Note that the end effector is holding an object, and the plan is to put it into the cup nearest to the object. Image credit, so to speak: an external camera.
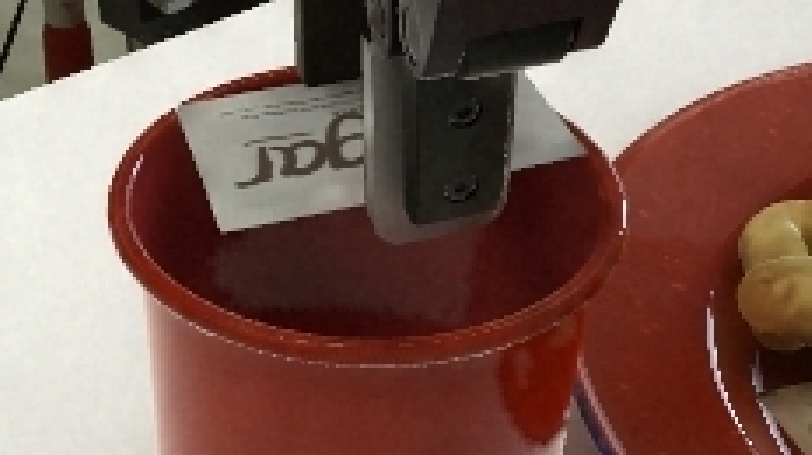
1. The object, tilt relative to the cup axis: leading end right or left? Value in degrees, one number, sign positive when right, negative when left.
4
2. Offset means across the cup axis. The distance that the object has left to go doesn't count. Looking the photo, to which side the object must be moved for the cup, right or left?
Right
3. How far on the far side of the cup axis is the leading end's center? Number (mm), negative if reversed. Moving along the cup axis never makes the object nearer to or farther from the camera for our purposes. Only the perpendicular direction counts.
-4.6
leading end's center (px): (359, 138)
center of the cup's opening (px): (366, 185)
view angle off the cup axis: 56°
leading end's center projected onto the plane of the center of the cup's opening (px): (357, 200)
